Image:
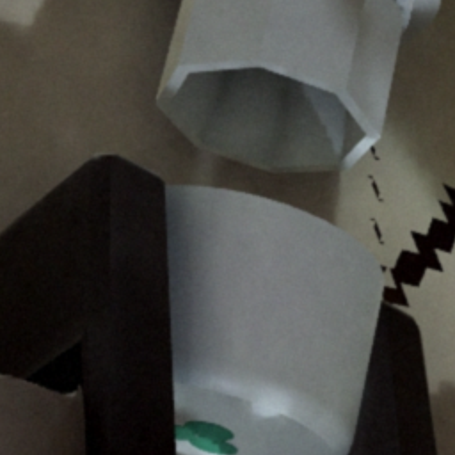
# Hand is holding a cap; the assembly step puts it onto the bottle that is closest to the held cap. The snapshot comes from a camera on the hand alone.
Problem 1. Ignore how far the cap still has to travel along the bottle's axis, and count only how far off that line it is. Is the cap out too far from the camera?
No
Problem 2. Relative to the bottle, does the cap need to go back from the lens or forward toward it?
Back from the lens, 2.5 mm.
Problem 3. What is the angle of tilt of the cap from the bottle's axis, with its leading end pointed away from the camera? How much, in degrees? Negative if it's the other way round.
0
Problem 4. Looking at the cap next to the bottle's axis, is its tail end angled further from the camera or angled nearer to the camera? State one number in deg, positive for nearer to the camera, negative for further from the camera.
0
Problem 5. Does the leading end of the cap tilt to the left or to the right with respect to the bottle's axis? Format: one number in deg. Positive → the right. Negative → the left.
0
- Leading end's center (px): (239, 257)
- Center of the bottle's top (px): (265, 120)
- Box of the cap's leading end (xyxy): [95, 185, 383, 319]
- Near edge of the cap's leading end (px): (254, 194)
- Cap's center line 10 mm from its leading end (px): (217, 347)
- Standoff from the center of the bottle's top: 17.4 mm
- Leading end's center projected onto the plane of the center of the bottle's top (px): (273, 110)
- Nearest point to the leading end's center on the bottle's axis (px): (231, 265)
